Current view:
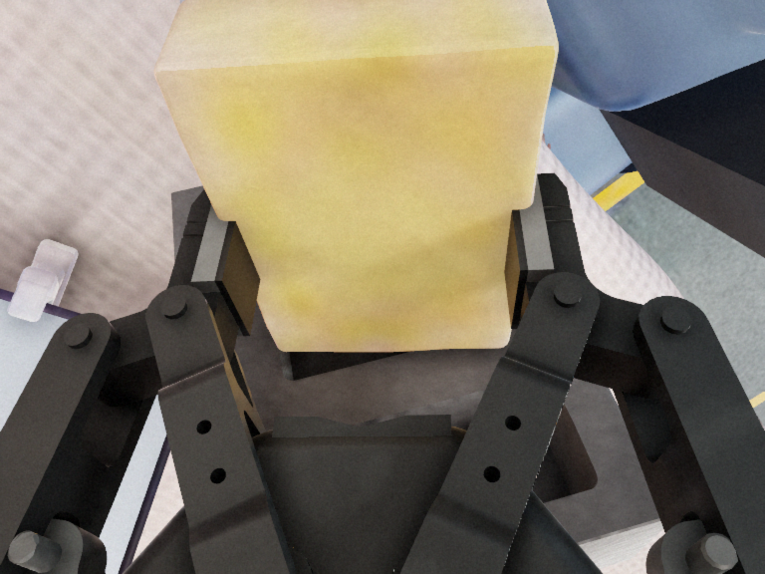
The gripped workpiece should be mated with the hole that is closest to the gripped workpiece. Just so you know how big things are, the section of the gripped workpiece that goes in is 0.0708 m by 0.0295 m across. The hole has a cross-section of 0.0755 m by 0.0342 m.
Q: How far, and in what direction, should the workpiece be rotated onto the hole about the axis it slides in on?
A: 16 degrees counterclockwise
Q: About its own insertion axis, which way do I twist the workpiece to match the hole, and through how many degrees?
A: Counterclockwise, through 16 degrees.
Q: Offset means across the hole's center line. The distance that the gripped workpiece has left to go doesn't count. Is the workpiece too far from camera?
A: No
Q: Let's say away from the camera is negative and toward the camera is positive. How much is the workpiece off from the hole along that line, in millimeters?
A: +3.0 mm
